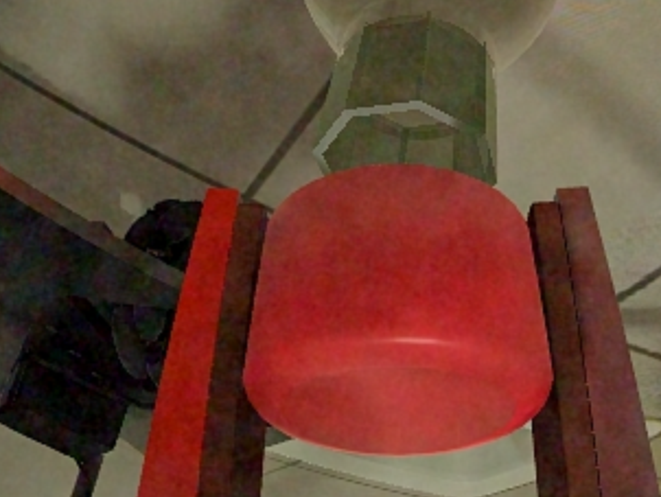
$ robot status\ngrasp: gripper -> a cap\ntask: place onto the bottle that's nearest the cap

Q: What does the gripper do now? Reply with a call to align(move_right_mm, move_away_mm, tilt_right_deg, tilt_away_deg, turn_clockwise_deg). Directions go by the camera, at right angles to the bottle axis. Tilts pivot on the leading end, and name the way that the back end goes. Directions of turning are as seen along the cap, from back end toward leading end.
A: align(-0.2, 2.9, -6, 2, 0)
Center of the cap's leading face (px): [397, 241]
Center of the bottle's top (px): [404, 168]
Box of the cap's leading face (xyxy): [271, 153, 523, 306]
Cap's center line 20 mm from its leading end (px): [398, 391]
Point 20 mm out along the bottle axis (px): [389, 291]
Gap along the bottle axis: 14.6 mm
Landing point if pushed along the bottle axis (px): [407, 154]
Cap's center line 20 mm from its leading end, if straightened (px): [378, 392]
